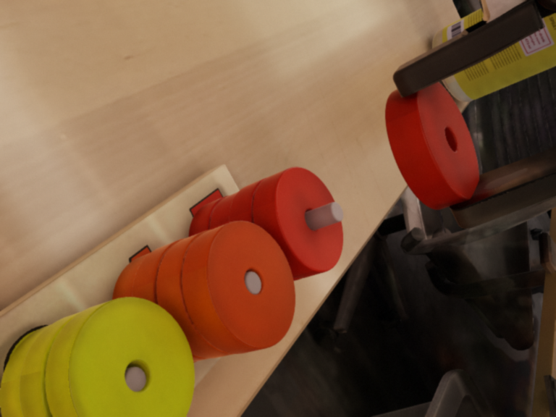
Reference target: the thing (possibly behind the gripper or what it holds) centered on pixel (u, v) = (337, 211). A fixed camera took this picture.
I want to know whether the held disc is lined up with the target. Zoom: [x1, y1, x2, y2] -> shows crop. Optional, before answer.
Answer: [280, 70, 480, 270]
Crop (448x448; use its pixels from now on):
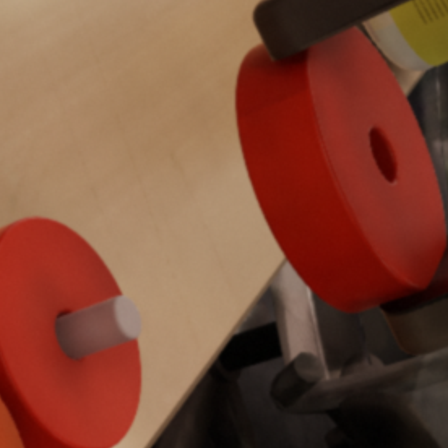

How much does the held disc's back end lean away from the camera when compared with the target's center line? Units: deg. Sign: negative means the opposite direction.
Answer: 1

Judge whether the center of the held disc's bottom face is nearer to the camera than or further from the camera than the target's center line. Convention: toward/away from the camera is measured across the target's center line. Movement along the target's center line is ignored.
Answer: Nearer

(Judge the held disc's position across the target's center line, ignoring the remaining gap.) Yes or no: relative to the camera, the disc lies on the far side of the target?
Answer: No

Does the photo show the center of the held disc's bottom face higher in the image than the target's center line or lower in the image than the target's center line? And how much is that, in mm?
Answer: 9 mm higher

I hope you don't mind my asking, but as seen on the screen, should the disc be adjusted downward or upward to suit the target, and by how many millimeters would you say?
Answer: Downward, 9 mm

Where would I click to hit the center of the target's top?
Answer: (129, 316)

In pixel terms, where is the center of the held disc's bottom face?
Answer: (309, 178)

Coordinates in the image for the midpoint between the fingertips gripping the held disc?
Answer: (325, 176)

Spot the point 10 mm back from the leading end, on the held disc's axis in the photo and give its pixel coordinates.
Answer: (380, 150)

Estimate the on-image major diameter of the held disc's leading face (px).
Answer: 285

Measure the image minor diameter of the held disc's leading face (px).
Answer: 107

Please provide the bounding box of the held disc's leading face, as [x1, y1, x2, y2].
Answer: [233, 45, 376, 314]

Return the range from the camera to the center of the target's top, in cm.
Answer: 19.9 cm

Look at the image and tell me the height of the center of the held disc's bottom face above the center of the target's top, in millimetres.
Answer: 34

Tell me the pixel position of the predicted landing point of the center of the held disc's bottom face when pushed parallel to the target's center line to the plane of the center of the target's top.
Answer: (101, 259)
